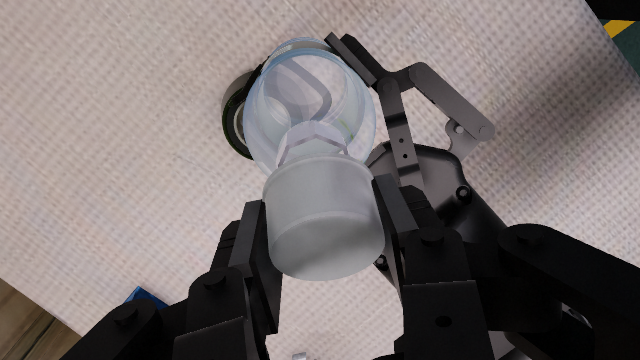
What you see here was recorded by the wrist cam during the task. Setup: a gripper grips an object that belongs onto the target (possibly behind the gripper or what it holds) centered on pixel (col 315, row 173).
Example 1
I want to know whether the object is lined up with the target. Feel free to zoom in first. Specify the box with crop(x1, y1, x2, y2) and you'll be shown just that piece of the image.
crop(220, 60, 410, 250)
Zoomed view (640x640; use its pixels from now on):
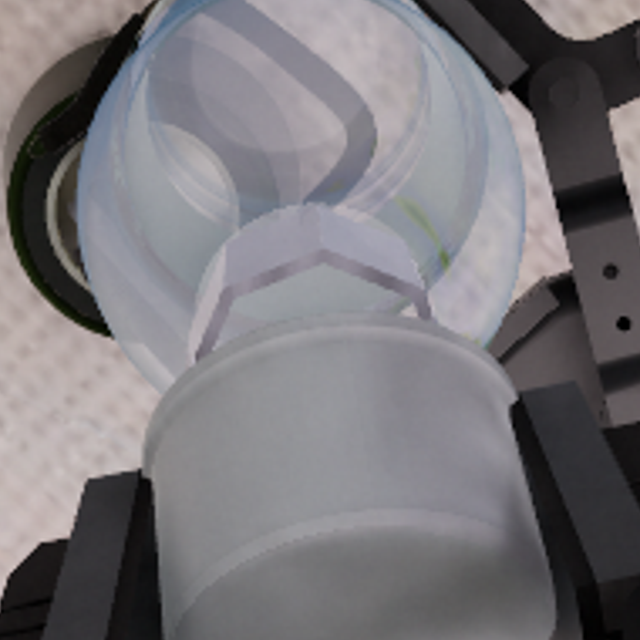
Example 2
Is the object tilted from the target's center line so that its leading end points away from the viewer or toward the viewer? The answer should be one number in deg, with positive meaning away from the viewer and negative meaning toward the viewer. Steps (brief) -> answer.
If it were straight, the object would be seen about 23° from end-on
It's seen about 50° from end-on
Its tail end leans 50 - 23 = 27° away from the viewer, so its leading end points toward the viewer
=> -27
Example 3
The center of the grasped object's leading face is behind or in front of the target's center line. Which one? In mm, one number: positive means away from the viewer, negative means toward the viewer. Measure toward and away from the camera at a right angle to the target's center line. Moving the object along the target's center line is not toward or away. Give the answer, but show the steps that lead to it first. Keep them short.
Leading end at (333, 446), target at (322, 382)
Gap along the axis ≈ 15.2 mm
Pushed straight on, it lands at (326, 387)
Its miss has a component of 4.7 px away from the viewer
Scale that way ≈ 9.49 px/mm
Offset = 4.7 / 9.49 = 0.5 mm
=> 0.5
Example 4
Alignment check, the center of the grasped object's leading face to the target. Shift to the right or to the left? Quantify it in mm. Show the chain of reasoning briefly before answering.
Leading end at (333, 446), target at (322, 382)
Gap along the axis ≈ 15.2 mm
Pushed straight on, it lands at (326, 387)
Its miss has a component of 3.5 px to the right
Scale that way ≈ 10.13 px/mm
Offset = 3.5 / 10.13 = 0.3 mm
=> left, 0.3 mm
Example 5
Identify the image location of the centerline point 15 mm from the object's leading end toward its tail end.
(354, 581)
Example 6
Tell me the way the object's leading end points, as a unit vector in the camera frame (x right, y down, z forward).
[-0.12, -0.73, 0.67]
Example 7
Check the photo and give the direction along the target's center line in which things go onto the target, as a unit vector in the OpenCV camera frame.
[-0.05, -0.36, 0.93]
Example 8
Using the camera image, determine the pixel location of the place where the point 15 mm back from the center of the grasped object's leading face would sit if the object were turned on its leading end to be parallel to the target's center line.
(341, 517)
